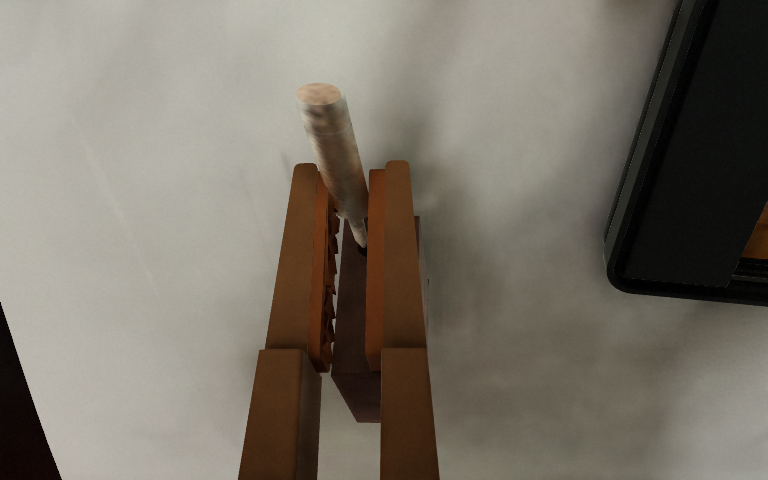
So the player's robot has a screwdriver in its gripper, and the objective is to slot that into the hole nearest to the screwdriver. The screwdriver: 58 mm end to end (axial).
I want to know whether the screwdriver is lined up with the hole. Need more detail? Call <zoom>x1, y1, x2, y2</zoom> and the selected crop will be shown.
<zoom>250, 150, 430, 330</zoom>
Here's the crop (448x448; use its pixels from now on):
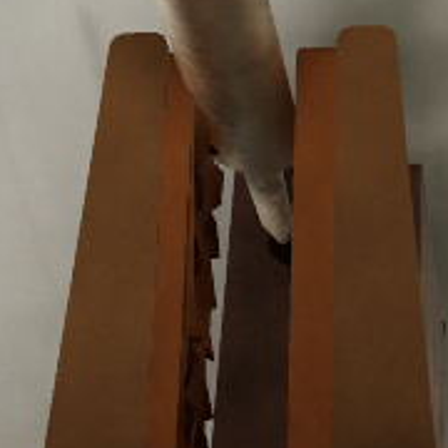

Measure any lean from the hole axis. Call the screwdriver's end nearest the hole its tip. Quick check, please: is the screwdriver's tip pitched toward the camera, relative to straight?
No

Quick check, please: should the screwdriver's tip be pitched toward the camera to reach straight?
Yes

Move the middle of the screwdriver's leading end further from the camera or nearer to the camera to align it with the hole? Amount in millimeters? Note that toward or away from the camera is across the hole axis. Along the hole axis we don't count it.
Further, 3.4 mm

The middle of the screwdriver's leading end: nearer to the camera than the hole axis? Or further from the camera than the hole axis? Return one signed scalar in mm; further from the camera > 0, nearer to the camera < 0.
-3.4

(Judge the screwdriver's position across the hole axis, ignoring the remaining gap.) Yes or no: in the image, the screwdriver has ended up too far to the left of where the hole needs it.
Yes

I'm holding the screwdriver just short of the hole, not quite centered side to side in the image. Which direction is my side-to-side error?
Leftward.
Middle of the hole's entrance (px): (306, 245)
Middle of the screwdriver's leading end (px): (283, 239)
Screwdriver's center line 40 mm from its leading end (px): (215, 12)
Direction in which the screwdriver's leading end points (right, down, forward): [0.09, 0.39, 0.92]
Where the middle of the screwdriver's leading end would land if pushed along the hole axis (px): (295, 282)
